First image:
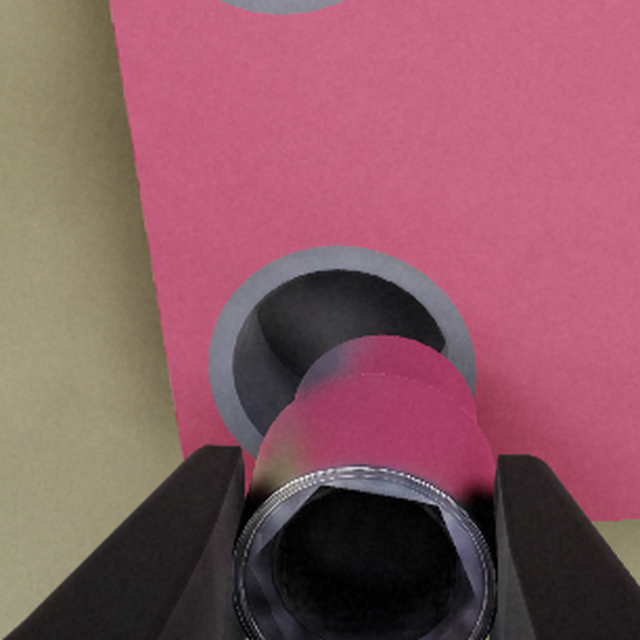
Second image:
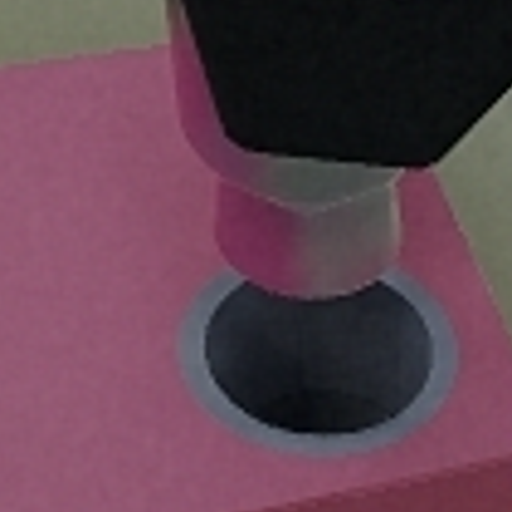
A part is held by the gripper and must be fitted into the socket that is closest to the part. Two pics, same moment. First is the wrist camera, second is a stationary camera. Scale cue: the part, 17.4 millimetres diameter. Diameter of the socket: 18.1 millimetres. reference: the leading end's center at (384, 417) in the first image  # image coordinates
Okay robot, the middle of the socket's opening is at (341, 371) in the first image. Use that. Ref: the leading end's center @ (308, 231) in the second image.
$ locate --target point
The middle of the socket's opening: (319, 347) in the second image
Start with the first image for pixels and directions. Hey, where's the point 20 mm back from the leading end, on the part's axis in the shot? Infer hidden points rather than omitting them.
(367, 549)
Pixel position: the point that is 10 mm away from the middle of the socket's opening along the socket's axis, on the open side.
(330, 425)
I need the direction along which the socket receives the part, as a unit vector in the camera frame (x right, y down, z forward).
[0.09, -0.31, 0.95]
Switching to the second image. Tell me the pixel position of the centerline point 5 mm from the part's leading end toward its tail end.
(305, 179)
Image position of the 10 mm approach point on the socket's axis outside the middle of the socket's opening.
(316, 252)
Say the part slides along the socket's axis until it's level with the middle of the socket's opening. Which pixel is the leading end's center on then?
(311, 310)
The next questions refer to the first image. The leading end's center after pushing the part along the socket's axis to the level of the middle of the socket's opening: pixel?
(390, 374)
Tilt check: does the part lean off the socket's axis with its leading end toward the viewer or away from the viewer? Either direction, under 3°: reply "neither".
neither
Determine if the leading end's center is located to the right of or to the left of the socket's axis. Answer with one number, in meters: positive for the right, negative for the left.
0.0040
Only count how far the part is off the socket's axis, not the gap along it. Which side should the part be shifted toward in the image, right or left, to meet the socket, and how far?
Left, 4.0 mm
